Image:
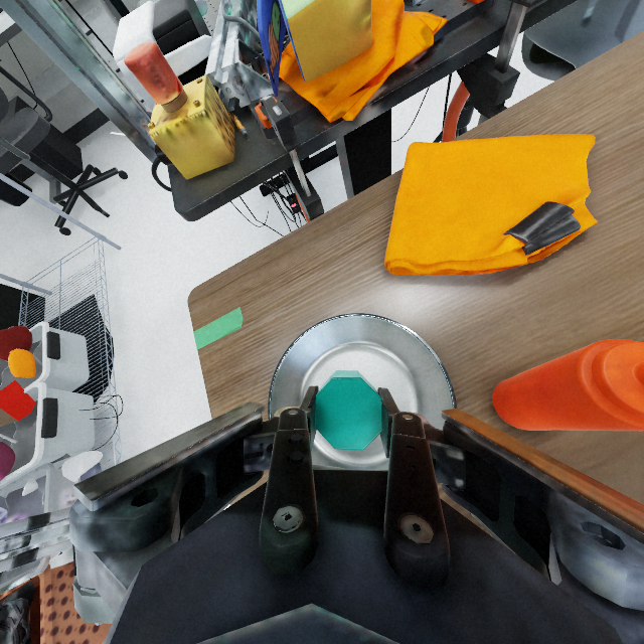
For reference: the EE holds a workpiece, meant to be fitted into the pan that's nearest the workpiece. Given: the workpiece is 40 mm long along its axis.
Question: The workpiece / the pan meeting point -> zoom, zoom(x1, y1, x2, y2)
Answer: zoom(120, 230, 500, 610)
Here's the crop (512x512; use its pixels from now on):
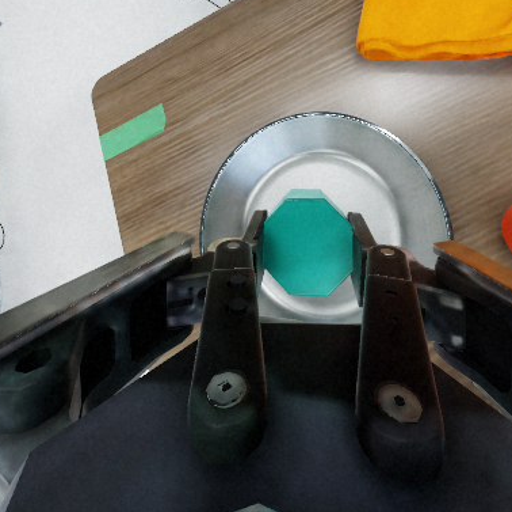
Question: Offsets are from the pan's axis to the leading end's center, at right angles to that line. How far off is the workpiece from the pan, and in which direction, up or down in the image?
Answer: 1 mm up
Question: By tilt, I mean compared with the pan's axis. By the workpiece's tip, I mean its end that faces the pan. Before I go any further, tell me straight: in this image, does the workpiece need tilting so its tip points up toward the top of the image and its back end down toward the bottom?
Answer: No
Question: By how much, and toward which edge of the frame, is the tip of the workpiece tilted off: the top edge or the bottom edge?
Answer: 14° toward the top edge
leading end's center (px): (307, 225)
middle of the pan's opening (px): (313, 227)
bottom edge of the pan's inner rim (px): (320, 373)
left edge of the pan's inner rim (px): (204, 228)
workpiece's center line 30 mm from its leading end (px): (307, 240)
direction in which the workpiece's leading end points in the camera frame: [0.10, 0.10, 0.99]
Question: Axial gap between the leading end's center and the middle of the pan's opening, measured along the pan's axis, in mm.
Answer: Unclear when looking along the axis: roughly 0 to 14 mm. A side view would settle it.
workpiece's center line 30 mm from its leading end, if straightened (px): (296, 222)
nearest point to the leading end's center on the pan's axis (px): (311, 227)
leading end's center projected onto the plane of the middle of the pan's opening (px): (309, 225)
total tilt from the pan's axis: 16 degrees
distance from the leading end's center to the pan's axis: 3 mm
